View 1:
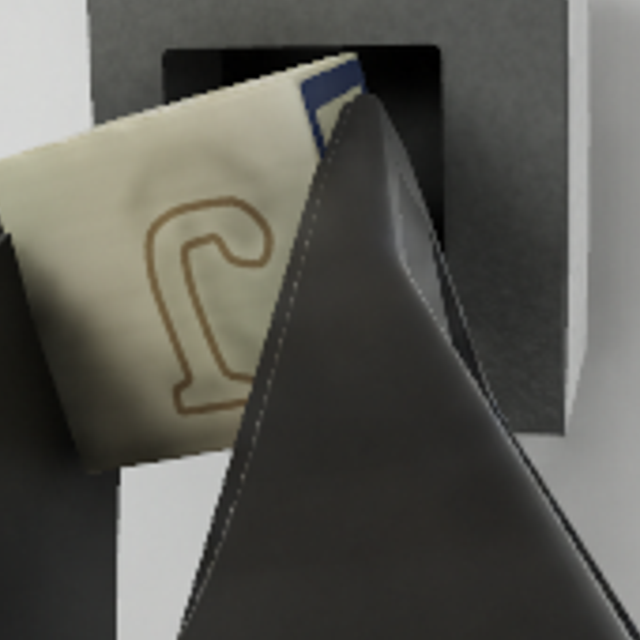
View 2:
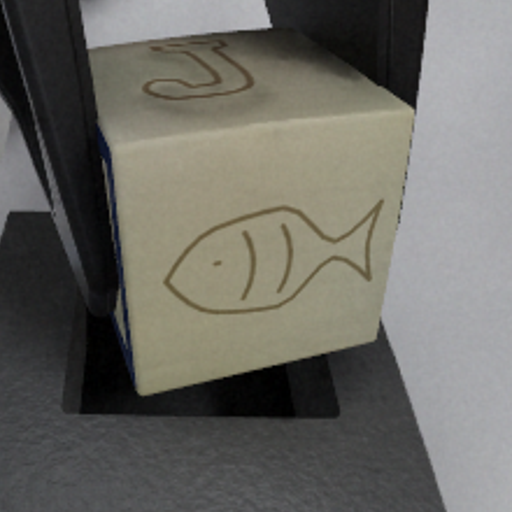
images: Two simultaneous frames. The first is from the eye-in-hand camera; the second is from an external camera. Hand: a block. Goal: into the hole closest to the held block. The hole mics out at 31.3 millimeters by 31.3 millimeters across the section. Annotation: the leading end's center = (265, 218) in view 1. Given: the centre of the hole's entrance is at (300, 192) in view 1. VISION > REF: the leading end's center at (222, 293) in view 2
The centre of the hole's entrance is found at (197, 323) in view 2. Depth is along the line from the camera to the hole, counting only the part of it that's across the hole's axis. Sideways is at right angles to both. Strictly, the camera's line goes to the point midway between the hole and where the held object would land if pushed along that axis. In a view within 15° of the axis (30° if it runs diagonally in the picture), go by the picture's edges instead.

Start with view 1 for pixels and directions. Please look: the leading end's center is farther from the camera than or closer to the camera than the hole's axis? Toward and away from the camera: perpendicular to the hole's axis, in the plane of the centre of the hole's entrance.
farther
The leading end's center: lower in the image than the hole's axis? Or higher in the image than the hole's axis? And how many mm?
0.5 mm lower
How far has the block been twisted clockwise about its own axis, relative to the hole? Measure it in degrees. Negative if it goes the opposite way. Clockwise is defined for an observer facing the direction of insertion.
-14.7
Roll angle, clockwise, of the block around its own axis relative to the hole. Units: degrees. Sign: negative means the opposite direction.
-14.7
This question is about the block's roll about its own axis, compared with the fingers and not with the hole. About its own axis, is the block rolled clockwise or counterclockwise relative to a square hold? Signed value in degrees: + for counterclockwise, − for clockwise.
2.1
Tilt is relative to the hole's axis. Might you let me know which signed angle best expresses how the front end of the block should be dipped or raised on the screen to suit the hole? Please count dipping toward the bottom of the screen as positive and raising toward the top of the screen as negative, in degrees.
+3.0°
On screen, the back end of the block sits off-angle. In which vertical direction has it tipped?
Down
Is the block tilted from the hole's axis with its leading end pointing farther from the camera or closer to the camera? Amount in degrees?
4.4° farther
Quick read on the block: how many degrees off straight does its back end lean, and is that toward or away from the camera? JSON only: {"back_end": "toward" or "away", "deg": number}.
{"back_end": "toward", "deg": 4.4}
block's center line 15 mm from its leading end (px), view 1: (227, 251)
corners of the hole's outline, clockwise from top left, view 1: (161, 48), (441, 44), (445, 338), (175, 322)
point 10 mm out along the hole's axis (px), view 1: (270, 209)
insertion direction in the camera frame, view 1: [0.29, -0.11, 0.95]
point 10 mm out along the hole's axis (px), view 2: (204, 258)
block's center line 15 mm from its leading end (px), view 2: (222, 189)
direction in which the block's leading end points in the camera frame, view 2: [0.03, 0.74, 0.67]
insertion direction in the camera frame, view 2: [-0.06, 0.73, 0.68]
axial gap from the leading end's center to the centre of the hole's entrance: 2.9 mm
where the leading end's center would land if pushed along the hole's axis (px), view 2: (220, 311)
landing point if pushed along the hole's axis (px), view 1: (274, 213)
